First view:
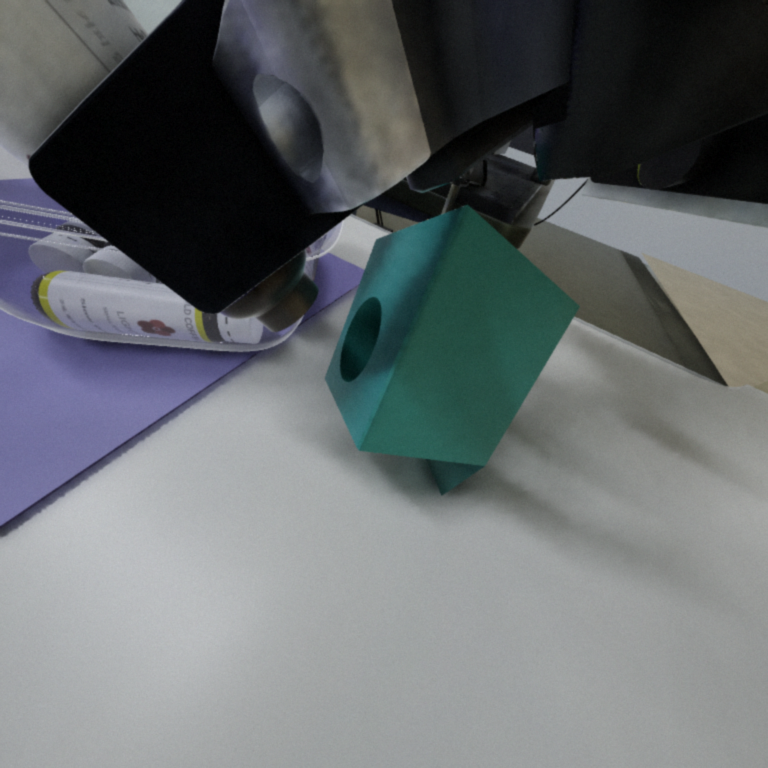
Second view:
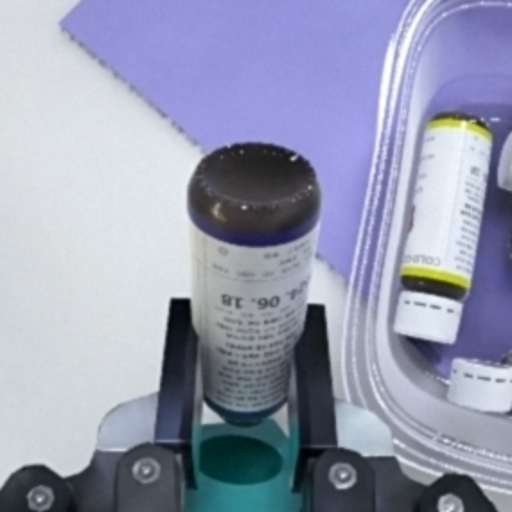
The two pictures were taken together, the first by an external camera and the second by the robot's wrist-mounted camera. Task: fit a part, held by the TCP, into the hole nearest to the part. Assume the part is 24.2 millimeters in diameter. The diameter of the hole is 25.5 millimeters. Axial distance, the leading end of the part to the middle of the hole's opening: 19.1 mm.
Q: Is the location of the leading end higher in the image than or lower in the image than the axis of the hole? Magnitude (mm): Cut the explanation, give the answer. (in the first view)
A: 1.8 mm higher
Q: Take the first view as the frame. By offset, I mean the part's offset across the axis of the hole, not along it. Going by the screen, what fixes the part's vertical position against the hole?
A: Bring it lower
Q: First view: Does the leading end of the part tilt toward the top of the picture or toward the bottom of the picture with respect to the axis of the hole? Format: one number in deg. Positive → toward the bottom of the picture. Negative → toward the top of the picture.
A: 25
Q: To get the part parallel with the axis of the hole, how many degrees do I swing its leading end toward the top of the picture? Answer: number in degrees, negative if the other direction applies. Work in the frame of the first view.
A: 25
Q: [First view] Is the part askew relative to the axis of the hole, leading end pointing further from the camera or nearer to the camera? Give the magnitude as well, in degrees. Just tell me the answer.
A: 16° further
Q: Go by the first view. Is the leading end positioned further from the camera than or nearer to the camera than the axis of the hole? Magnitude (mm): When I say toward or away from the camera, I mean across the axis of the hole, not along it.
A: 0.7 mm nearer
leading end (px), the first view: [293, 307]
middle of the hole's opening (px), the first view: [358, 339]
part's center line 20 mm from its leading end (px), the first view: [215, 228]
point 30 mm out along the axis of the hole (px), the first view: [242, 296]
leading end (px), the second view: [244, 401]
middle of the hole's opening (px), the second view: [237, 458]
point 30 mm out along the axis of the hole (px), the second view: [247, 359]
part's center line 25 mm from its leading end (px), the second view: [247, 339]
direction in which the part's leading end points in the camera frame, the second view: [-0.07, 0.63, 0.77]
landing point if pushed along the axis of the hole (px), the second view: [238, 462]
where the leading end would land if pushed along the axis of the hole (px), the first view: [361, 334]
